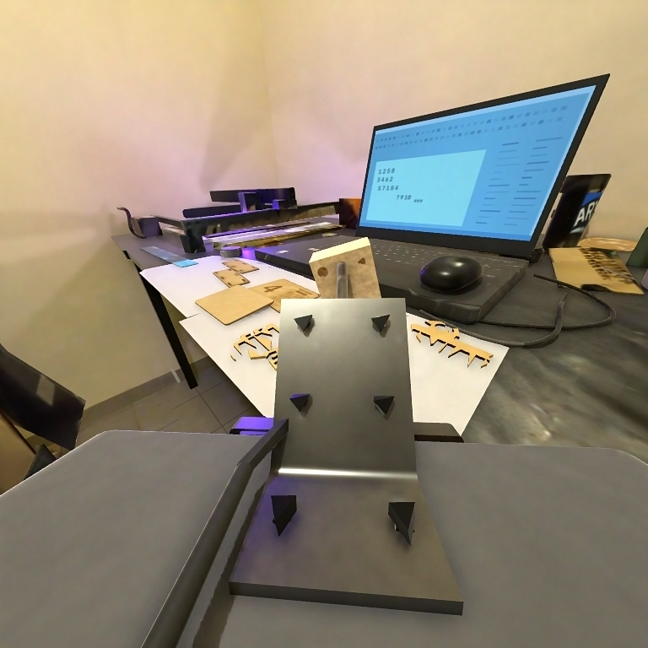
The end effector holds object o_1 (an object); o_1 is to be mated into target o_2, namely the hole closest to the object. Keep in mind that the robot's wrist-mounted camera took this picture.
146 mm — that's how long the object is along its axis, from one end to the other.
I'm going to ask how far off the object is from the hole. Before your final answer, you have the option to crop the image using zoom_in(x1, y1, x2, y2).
zoom_in(280, 220, 380, 320)
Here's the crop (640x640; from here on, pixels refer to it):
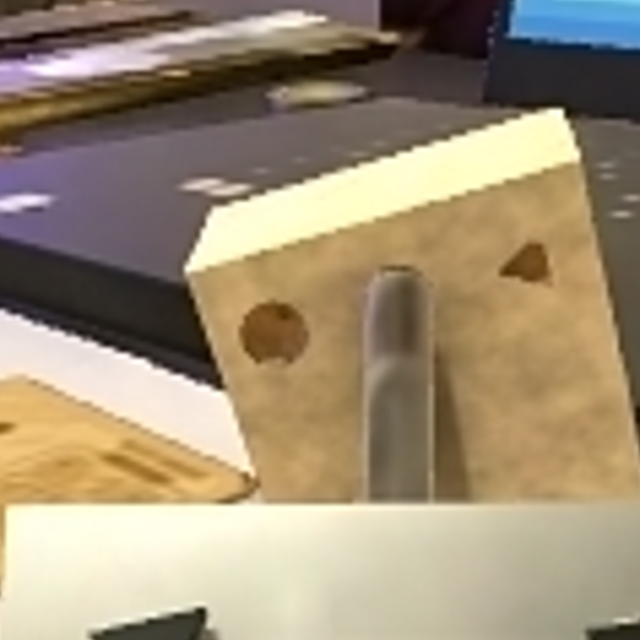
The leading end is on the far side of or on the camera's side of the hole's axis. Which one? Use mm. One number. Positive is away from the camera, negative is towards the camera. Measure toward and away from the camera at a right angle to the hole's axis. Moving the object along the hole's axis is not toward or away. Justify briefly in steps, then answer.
Leading end at (398, 291), hole at (399, 300)
Gap along the axis ≈ 2.7 mm
Pushed straight in, it lands at (399, 285)
Its miss has a component of 14.6 px towards the camera
Scale that way ≈ 7.68 px/mm
Offset = 14.6 / 7.68 = 1.9 mm
Final answer: -1.9
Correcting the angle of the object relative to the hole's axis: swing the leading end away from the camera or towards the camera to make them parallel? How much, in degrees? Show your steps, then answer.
Leading end at (398, 291)
30 mm back along its center line: (398, 481)
If it were straight, that would be at (395, 372)
The difference has a component of 121.2 px away from the camera
At about 8.31 px/mm, that's 121.2 / 8.31 = 14.6 mm
Its tail end leans asin(14.6 / 30) = 29° that way, so its leading end points towards the camera
Final answer: 29 degrees away
